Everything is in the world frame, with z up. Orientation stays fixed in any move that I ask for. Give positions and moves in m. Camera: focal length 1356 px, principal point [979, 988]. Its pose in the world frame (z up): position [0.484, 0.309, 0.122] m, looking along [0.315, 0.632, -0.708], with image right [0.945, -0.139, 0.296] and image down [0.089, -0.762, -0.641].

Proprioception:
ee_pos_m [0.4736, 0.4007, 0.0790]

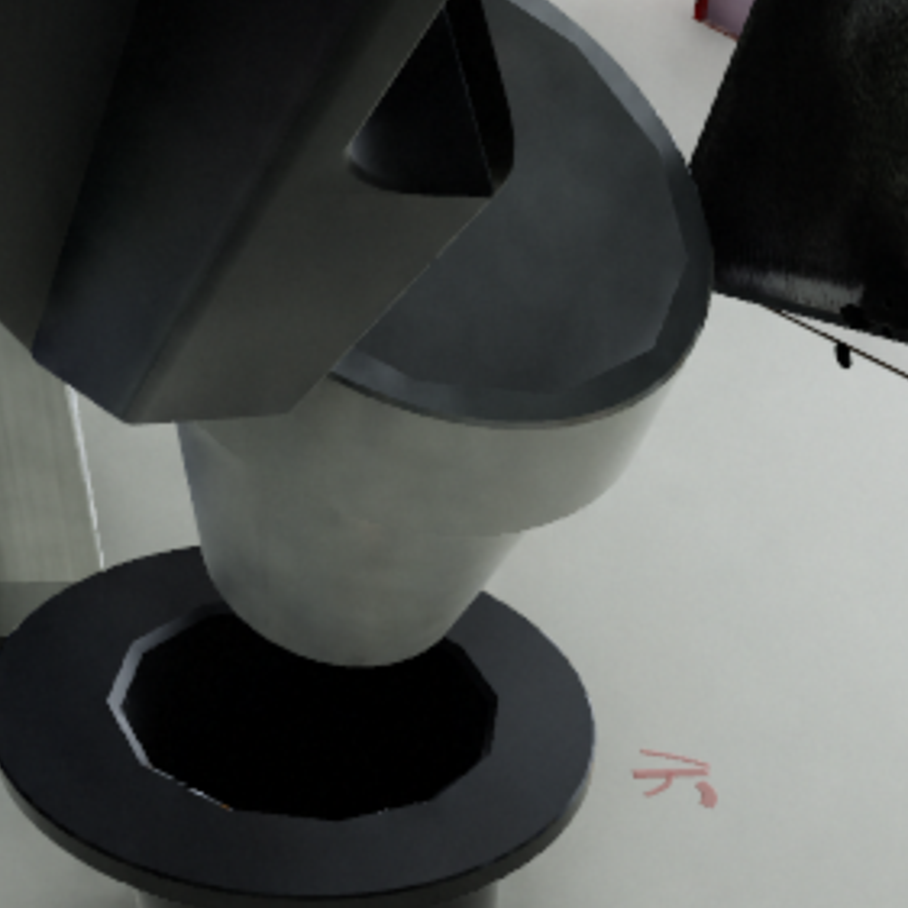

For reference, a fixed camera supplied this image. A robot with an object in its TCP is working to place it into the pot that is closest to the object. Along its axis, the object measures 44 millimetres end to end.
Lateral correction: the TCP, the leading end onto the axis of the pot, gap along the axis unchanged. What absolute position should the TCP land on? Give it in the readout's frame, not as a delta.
[0.4709, 0.4017, 0.0790]

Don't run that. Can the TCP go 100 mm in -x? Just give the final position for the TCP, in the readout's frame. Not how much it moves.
[0.3736, 0.4007, 0.0790]
